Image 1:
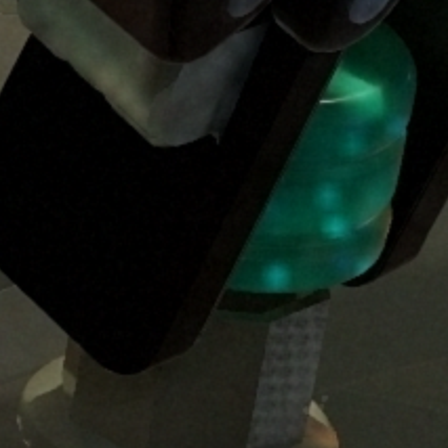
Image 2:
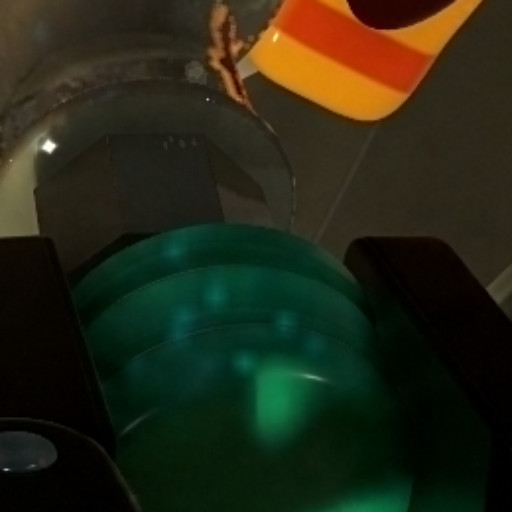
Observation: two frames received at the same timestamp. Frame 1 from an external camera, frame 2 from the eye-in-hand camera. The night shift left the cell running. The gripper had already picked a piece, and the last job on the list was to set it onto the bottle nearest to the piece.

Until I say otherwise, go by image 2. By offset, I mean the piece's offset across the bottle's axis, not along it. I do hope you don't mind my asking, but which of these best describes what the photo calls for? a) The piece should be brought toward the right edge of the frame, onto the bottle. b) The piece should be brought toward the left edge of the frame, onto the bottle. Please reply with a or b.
b
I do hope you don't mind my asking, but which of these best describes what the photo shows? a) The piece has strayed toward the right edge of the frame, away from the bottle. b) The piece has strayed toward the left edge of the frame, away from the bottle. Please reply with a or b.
a
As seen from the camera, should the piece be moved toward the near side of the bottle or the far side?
far
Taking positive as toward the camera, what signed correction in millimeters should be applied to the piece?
-2 mm
